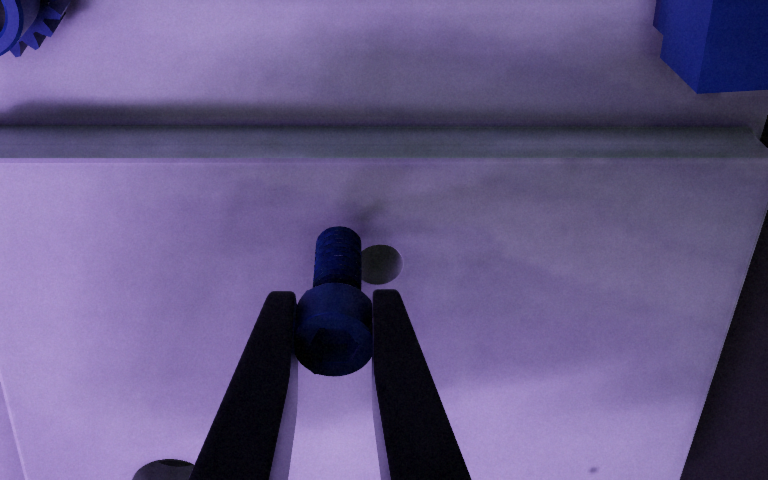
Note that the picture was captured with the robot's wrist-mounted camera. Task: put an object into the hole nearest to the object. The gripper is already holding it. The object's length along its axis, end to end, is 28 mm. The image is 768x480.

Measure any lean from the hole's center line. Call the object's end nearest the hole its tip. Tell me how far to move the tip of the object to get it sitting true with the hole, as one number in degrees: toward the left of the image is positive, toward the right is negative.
4°

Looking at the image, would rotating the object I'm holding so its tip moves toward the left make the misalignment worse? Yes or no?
No

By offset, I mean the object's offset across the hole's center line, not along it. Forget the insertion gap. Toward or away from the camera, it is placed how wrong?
Too much toward the camera

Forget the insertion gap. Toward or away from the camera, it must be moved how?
Away from the camera

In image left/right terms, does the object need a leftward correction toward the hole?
No

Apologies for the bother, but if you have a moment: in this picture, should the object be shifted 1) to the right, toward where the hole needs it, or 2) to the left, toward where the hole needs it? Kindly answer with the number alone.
1

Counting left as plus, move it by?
-6.9 mm
